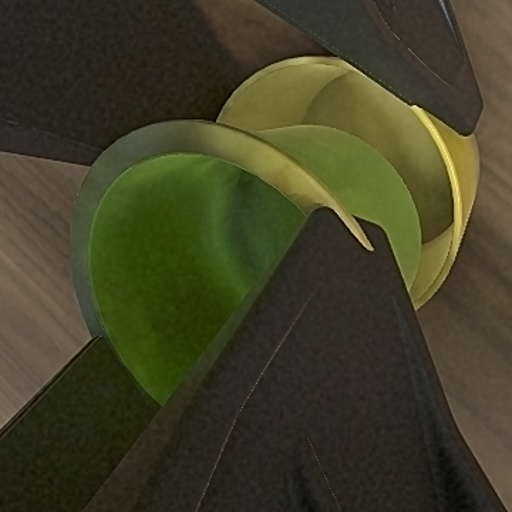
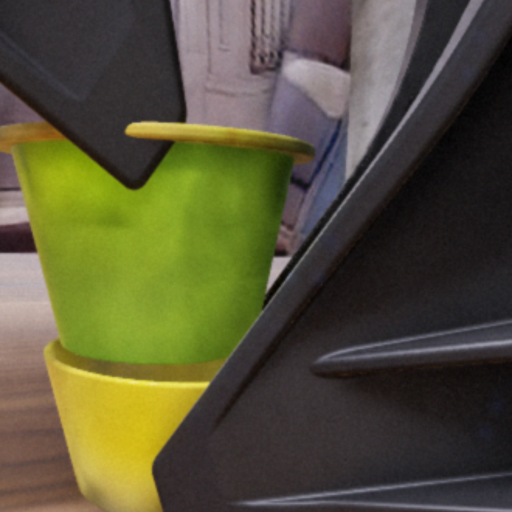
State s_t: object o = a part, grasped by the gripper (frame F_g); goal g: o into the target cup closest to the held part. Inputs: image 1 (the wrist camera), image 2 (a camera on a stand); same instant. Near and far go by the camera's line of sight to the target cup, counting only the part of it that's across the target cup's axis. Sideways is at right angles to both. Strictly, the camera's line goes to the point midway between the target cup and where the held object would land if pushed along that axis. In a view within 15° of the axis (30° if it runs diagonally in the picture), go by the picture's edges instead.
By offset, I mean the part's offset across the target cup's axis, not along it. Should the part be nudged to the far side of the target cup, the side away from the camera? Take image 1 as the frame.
No

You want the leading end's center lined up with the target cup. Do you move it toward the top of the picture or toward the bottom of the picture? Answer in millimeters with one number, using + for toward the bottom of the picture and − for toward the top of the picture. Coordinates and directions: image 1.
-4.0

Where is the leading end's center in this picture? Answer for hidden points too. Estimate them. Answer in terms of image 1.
(321, 228)

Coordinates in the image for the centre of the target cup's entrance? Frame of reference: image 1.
(323, 200)

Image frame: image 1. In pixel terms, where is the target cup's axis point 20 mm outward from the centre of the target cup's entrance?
(264, 239)

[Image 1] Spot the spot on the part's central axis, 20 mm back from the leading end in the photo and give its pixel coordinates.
(264, 272)

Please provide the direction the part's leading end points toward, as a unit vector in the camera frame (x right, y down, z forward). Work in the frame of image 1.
[0.52, -0.31, 0.80]

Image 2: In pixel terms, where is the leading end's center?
(159, 339)

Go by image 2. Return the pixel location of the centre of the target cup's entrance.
(180, 347)

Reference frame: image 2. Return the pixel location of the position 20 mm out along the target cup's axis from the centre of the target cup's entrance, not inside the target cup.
(182, 241)

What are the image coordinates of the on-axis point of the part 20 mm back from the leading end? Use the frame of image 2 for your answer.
(158, 235)

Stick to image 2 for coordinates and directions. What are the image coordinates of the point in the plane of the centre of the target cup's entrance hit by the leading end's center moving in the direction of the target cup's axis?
(159, 343)

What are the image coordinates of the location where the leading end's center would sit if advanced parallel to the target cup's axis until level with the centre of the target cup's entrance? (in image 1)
(322, 227)
